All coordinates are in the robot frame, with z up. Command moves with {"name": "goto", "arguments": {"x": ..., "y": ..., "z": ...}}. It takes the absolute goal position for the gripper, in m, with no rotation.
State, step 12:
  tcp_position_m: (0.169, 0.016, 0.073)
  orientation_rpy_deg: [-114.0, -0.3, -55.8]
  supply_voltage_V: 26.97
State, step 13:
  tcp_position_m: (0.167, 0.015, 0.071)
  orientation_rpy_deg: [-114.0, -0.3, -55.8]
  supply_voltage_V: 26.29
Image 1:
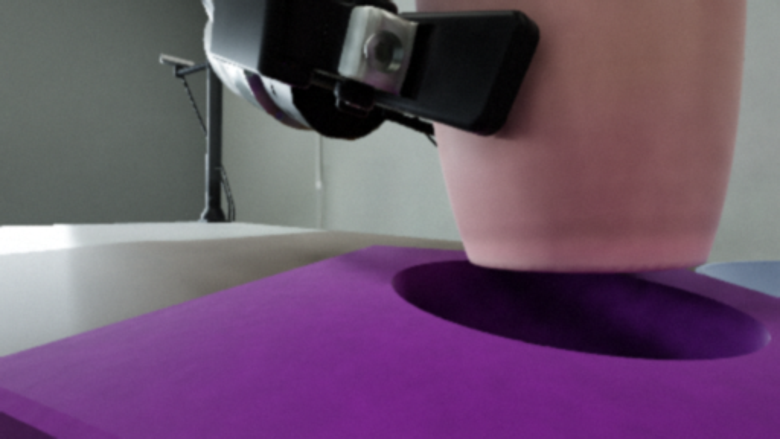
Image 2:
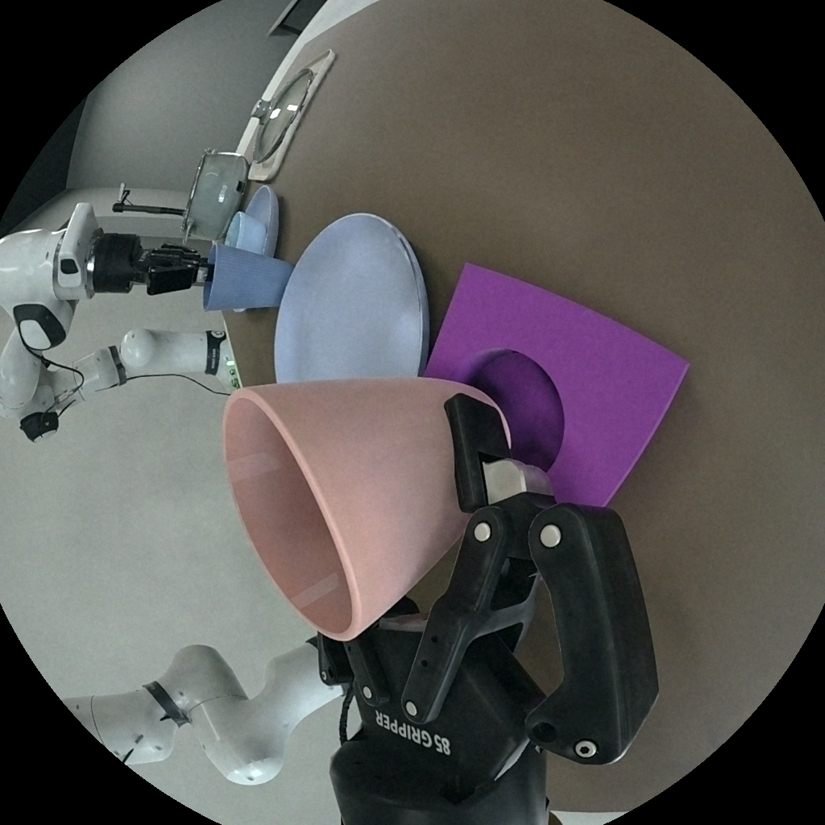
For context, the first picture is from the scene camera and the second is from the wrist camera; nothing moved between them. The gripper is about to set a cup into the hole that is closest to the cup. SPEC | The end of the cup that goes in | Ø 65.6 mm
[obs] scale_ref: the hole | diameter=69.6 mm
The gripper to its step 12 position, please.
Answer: {"name": "goto", "arguments": {"x": 0.169, "y": 0.016, "z": 0.073}}
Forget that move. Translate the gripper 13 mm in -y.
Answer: {"name": "goto", "arguments": {"x": 0.167, "y": 0.002, "z": 0.071}}
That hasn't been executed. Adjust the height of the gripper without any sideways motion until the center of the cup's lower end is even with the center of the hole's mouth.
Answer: {"name": "goto", "arguments": {"x": 0.167, "y": 0.015, "z": 0.067}}
